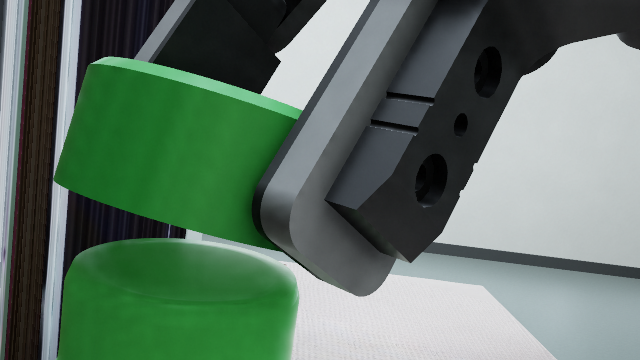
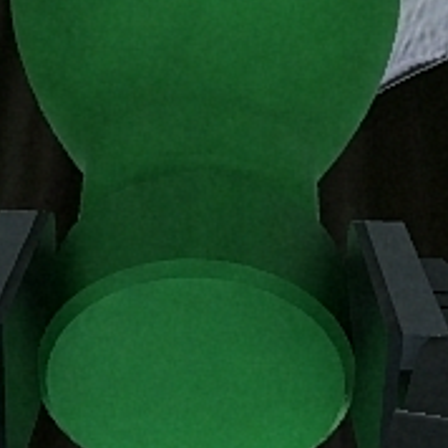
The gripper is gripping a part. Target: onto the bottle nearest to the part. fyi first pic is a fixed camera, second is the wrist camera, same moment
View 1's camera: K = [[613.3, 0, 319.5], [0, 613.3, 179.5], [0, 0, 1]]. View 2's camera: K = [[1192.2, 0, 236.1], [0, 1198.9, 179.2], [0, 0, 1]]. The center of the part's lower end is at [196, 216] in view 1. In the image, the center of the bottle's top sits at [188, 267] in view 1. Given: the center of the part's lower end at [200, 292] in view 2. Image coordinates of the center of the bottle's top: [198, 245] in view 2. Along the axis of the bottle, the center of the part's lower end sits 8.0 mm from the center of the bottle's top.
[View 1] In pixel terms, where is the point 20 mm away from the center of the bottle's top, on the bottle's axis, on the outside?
[204, 134]
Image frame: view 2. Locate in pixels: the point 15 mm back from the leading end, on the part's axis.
[196, 374]
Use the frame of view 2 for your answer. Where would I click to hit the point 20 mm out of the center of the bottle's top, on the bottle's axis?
[194, 369]
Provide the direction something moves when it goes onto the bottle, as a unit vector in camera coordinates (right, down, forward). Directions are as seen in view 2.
[0.00, -0.77, 0.64]
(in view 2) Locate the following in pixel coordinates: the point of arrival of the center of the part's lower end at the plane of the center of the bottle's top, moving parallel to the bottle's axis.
[201, 245]
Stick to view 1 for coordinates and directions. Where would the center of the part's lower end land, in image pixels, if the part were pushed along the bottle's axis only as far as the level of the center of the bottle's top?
[190, 268]
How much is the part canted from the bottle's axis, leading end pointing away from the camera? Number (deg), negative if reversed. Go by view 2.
13
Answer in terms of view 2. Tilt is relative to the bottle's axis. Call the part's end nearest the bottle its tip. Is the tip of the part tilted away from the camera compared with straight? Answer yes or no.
yes
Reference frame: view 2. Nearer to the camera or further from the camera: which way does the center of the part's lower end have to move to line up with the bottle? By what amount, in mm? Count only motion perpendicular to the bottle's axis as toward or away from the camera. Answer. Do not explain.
0.0 mm
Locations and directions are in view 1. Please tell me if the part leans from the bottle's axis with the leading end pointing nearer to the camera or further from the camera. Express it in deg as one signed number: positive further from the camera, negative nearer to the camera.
-8
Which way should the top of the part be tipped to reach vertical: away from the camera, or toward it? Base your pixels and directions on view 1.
toward
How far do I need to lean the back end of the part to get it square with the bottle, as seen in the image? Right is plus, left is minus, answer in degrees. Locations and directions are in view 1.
-10°
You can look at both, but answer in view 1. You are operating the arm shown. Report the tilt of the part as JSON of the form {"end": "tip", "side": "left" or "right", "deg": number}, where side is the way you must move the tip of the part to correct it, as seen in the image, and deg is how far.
{"end": "tip", "side": "right", "deg": 10}
